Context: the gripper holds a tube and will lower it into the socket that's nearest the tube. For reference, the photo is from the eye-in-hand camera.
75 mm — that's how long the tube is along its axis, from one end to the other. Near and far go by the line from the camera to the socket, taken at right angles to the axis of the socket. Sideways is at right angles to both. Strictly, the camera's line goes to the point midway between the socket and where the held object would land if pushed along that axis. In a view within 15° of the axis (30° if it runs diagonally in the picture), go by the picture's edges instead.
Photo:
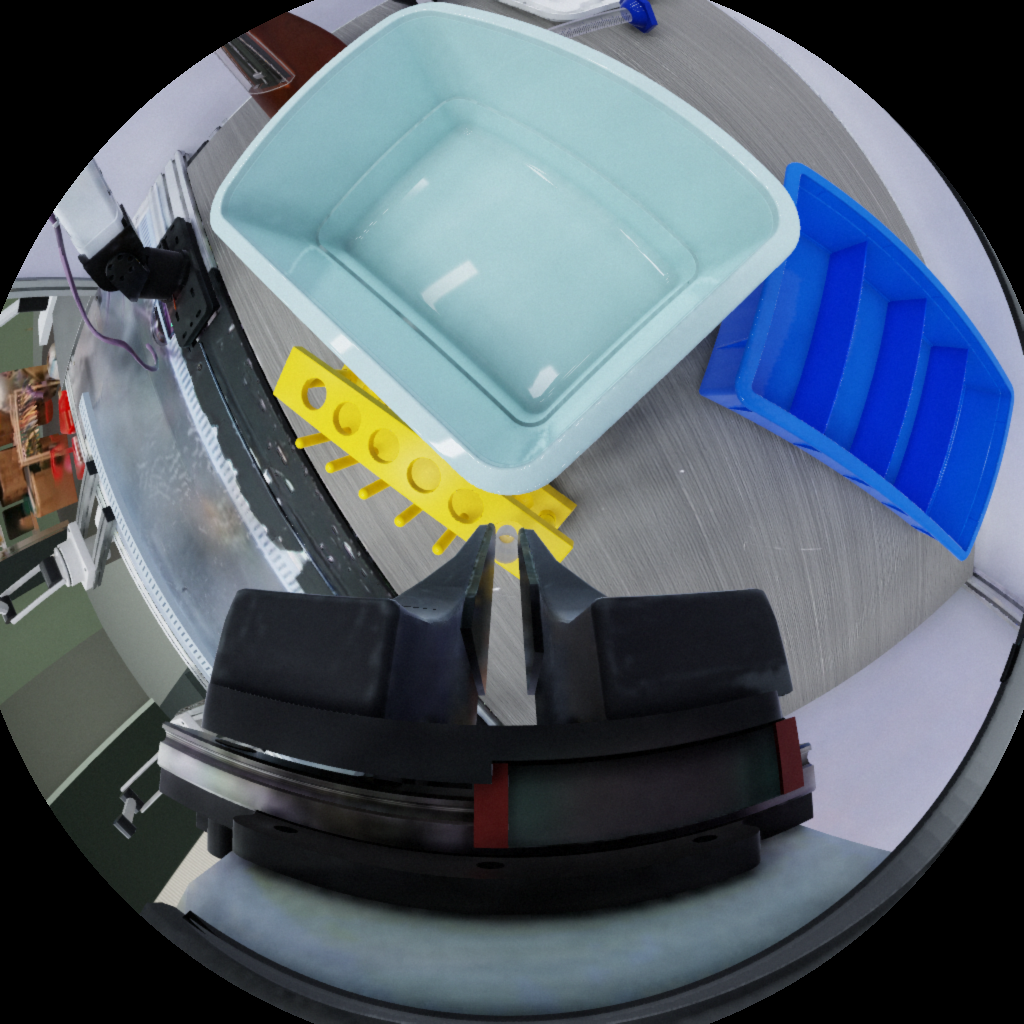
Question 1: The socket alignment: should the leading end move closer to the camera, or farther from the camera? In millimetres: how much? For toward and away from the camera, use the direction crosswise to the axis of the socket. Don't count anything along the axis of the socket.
3.9 mm farther

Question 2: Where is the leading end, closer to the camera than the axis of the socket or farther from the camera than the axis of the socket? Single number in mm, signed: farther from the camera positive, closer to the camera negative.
-3.9

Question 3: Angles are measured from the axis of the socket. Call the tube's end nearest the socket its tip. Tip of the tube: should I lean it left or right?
Right.

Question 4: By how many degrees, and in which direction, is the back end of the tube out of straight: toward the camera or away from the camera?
19°, toward the camera

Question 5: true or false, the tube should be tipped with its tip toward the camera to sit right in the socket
true

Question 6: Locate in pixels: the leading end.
(507, 534)

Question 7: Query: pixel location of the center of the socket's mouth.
(508, 537)

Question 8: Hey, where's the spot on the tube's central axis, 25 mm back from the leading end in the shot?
(506, 537)

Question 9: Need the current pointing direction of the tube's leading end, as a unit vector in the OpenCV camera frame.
[-0.01, -0.02, 1.00]

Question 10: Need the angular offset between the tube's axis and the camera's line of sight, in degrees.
4

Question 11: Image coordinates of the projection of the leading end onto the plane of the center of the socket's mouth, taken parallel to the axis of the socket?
(508, 530)
